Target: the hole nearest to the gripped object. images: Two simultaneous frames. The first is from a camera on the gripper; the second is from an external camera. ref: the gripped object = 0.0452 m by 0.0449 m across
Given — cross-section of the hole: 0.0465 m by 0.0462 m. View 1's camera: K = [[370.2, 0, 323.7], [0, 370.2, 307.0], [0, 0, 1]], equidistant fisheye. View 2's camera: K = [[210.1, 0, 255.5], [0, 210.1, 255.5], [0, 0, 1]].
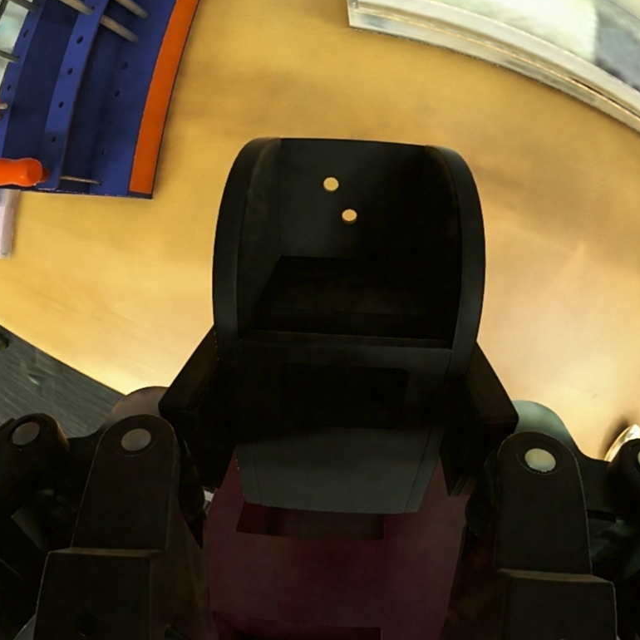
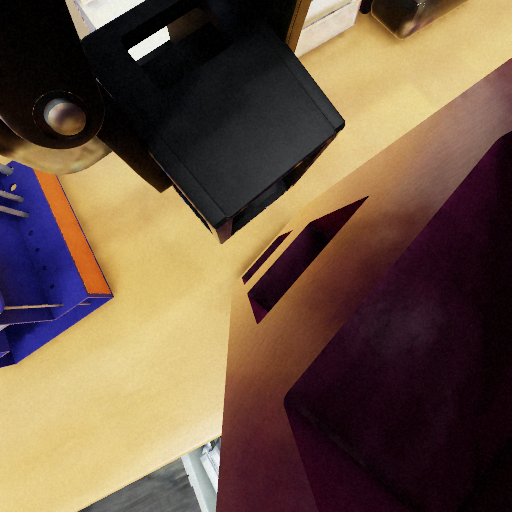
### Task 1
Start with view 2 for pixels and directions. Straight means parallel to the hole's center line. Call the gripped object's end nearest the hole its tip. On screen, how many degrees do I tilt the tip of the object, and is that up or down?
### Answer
8°, up
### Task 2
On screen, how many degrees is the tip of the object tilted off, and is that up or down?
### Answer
8°, down
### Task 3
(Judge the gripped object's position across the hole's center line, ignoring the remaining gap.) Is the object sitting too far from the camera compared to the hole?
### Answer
No
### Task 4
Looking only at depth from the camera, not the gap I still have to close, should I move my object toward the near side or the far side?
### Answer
Toward the far side.
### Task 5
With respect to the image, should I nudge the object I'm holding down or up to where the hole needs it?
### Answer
down
